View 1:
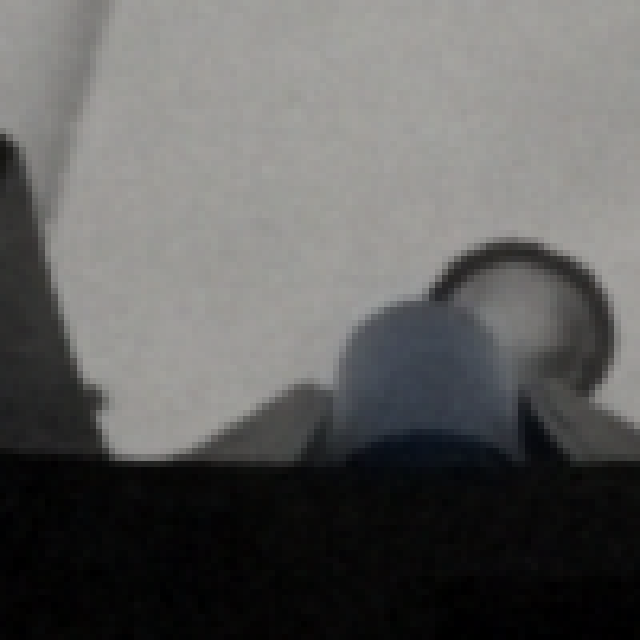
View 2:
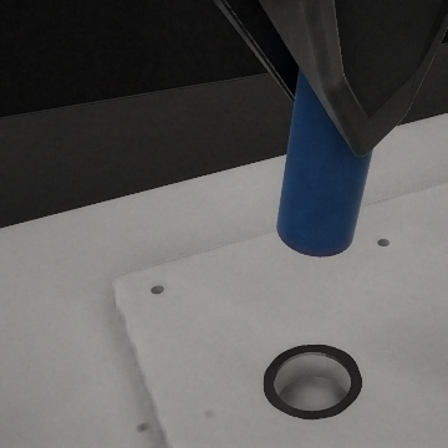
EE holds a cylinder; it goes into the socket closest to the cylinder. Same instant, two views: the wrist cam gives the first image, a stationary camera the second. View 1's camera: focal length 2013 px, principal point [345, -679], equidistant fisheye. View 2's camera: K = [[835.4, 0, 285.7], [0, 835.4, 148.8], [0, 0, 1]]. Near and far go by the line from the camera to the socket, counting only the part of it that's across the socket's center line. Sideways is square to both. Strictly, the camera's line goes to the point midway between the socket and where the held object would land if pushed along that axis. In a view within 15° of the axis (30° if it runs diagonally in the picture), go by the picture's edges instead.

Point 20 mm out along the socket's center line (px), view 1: [493, 387]
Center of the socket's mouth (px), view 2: [312, 380]
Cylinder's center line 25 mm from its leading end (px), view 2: [332, 134]
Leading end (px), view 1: [422, 379]

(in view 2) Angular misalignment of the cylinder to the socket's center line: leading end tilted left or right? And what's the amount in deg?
Left, 9°
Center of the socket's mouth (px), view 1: [517, 335]

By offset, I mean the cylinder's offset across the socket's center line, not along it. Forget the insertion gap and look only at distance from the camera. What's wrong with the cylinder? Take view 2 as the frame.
Too far from the camera.
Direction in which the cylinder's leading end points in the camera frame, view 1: [0.03, 0.29, 0.96]
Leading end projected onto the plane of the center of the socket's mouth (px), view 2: [318, 356]
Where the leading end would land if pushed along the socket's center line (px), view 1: [476, 287]
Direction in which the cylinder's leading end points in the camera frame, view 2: [-0.12, 0.79, 0.60]
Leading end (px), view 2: [314, 231]

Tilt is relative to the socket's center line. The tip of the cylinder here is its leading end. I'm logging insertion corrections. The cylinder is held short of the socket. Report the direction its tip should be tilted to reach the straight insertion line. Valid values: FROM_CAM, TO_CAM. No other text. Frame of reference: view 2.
TO_CAM

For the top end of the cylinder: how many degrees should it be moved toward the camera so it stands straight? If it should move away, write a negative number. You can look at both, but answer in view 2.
-6°
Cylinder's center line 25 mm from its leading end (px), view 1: [424, 446]
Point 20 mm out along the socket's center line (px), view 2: [309, 312]

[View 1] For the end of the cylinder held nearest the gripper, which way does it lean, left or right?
right
